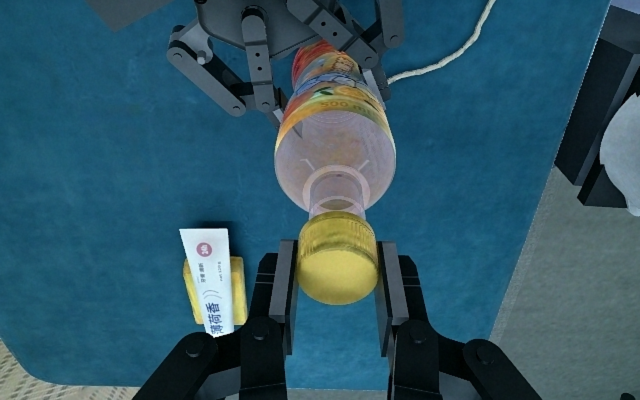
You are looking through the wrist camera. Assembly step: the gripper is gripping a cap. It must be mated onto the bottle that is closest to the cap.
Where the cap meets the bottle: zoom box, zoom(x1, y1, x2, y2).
zoom(260, 150, 410, 300)
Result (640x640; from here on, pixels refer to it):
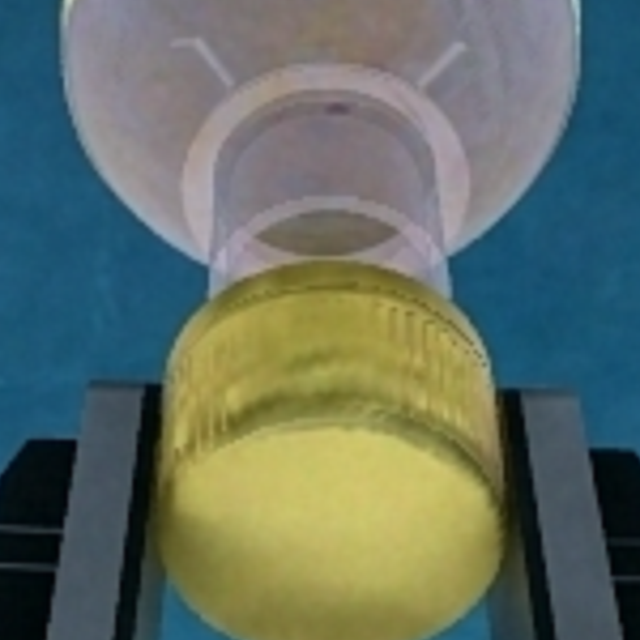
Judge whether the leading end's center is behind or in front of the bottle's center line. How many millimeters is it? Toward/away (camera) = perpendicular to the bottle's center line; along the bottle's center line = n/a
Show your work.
Leading end at (327, 394), bottle at (329, 297)
Gap along the axis ≈ 20.9 mm
Pushed straight on, it lands at (325, 263)
Its miss has a component of 33.6 px toward the viewer
Scale that way ≈ 7.81 px/mm
Offset = 33.6 / 7.81 = 4.3 mm
Answer: in front, 4.3 mm
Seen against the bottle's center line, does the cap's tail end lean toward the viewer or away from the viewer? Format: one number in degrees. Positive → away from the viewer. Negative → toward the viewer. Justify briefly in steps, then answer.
Leading end at (327, 394)
20 mm back along its center line: (331, 544)
If it were straight, that would be at (330, 546)
The difference has a component of 1.6 px toward the viewer
At about 8.62 px/mm, that's 1.6 / 8.62 = 0.2 mm
Its tail end leans asin(0.2 / 20) = 1° that way, so its leading end points away from the viewer
Answer: -1
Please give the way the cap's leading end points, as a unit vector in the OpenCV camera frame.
[0.02, -0.55, 0.83]
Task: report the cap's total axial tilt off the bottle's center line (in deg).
1°
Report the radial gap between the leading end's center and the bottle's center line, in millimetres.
4.3 mm
